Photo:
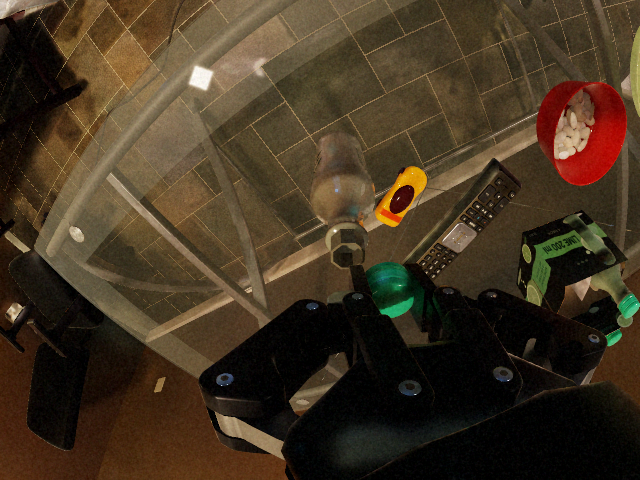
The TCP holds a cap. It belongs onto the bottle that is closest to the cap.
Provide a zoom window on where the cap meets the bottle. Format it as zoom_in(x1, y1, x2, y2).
zoom_in(290, 200, 440, 350)
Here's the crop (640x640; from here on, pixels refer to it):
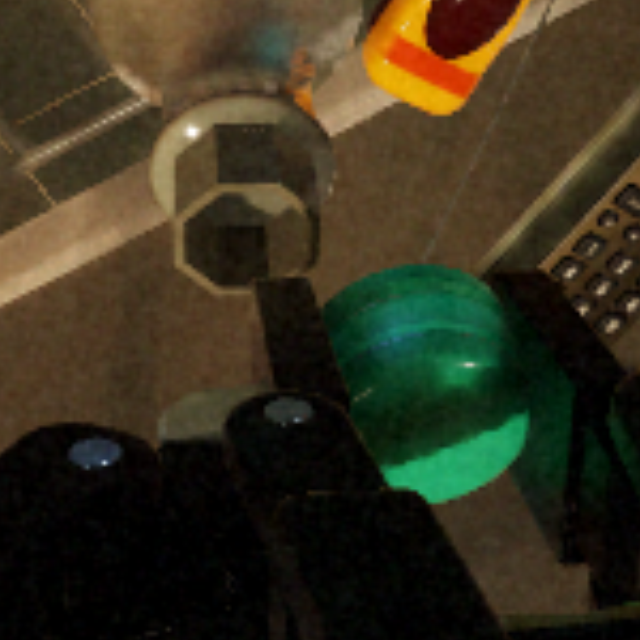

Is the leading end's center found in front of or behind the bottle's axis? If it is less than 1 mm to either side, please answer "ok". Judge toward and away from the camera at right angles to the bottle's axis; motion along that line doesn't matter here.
Behind

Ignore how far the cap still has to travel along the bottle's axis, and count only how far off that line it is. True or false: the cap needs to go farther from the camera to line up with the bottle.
False

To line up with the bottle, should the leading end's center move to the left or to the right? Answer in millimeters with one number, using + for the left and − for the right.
18.6

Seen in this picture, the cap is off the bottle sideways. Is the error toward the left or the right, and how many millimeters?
Toward the right, 18.6 mm

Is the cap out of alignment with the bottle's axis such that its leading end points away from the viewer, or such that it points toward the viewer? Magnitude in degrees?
Away, 1 degree
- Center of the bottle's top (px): x=247, y=242
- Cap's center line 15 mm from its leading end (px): x=424, y=429
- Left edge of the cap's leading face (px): x=302, y=356
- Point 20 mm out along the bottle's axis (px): x=254, y=349
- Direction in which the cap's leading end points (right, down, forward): [0.01, -0.59, 0.81]
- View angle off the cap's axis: 45 degrees
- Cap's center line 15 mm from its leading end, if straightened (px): x=421, y=431
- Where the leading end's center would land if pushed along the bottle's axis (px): x=388, y=248
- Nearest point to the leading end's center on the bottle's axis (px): x=253, y=335
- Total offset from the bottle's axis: 19.1 mm
